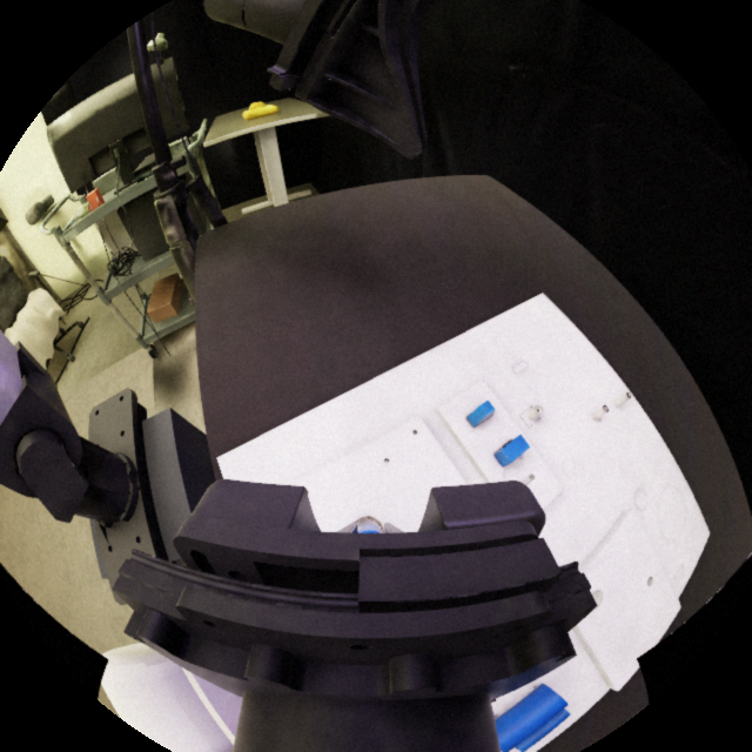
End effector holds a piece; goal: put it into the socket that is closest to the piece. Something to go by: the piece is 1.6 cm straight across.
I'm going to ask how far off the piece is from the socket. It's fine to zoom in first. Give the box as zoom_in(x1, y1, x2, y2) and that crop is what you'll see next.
zoom_in(310, 480, 430, 600)
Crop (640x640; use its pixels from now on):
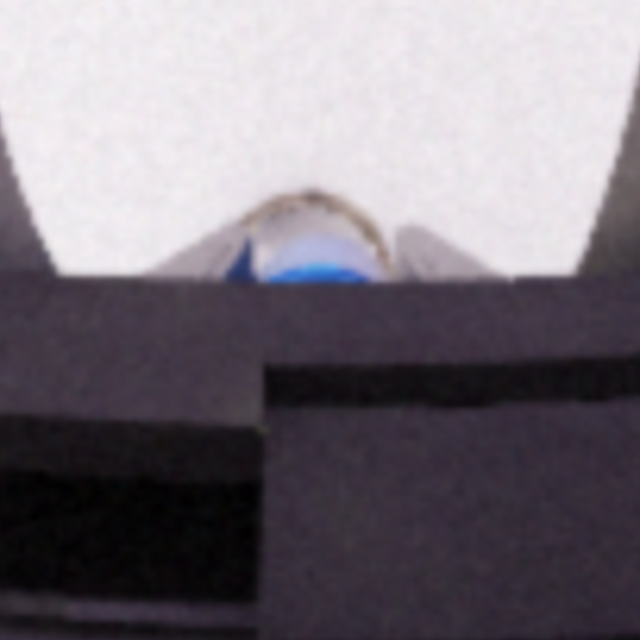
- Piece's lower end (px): (323, 299)
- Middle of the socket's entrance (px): (306, 273)
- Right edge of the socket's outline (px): (377, 273)
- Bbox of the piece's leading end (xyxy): [253, 233, 392, 365]
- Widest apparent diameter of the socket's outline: 142 px
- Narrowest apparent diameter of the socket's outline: 135 px
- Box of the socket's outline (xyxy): [235, 206, 377, 341]
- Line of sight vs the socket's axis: 1°
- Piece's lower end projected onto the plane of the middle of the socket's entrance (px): (323, 297)
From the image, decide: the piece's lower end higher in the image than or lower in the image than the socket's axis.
Lower
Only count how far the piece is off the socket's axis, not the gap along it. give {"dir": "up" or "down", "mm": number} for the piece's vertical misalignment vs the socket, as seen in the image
{"dir": "down", "mm": 3.1}
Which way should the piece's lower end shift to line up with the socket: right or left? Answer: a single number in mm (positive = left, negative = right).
2.2
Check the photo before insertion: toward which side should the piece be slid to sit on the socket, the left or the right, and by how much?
The left, 2.2 mm
